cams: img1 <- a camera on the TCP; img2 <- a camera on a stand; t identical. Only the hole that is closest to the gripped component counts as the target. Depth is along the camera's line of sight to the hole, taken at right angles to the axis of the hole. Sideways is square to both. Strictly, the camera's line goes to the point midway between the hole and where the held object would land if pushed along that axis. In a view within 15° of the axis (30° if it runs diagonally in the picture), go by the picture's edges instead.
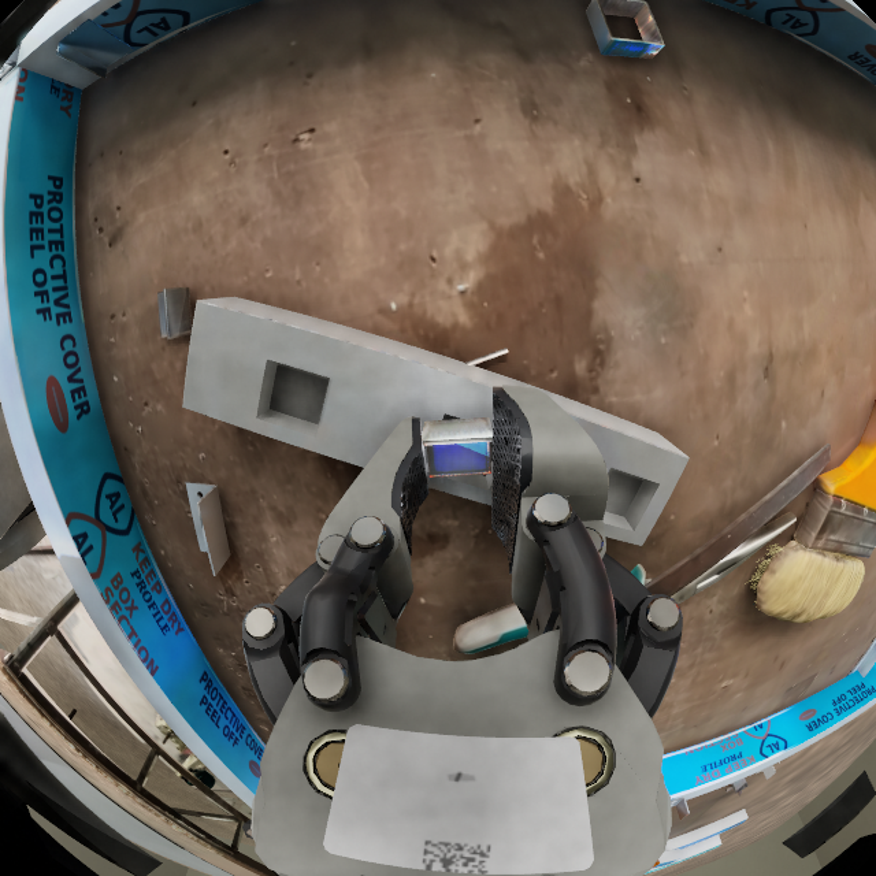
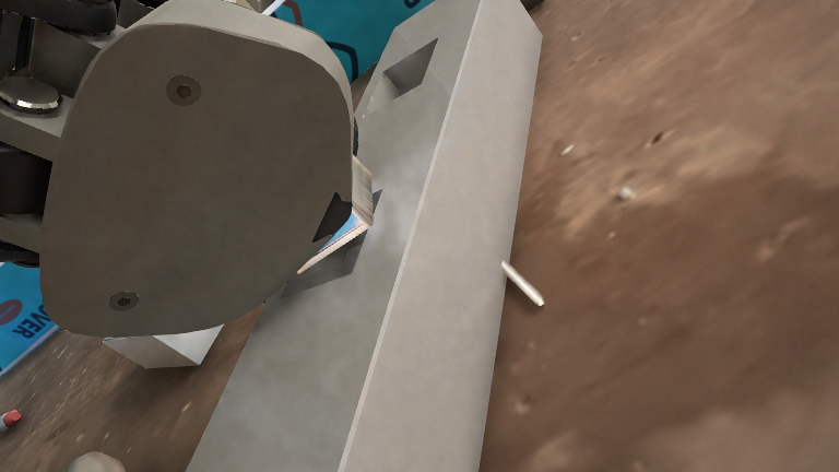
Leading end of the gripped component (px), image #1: (458, 447)
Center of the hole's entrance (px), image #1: (467, 453)
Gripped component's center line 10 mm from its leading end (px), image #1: (459, 457)
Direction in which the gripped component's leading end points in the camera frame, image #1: [0.04, -0.30, 0.95]
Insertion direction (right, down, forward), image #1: [0.03, -0.34, 0.94]
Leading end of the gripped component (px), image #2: (336, 221)
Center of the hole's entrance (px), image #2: (331, 243)
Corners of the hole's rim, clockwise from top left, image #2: (315, 219), (383, 188), (351, 273), (279, 299)
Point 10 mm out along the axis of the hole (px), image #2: (298, 214)
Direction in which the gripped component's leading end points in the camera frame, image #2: [0.58, 0.64, 0.50]
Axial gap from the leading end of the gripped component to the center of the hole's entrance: 2 mm
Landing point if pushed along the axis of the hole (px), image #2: (343, 227)
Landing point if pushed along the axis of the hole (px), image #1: (458, 445)
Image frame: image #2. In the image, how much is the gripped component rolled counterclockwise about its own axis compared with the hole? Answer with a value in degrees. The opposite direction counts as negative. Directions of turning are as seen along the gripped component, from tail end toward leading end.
22.2
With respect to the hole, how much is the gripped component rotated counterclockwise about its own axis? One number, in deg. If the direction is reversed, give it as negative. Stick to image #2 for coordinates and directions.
22.2
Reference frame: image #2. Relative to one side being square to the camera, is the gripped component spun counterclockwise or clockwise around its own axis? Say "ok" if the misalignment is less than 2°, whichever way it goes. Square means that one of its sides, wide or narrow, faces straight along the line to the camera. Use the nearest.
Clockwise
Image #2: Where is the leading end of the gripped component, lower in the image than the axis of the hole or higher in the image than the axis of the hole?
Higher
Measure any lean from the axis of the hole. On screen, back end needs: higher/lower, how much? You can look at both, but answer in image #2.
Lower, 2.6°
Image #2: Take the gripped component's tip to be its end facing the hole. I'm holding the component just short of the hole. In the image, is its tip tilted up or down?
Down
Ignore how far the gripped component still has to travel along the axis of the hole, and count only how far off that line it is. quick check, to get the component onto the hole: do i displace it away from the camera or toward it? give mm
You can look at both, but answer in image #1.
away from the camera, 3 mm
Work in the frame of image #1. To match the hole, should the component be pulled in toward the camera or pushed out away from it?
Pushed out
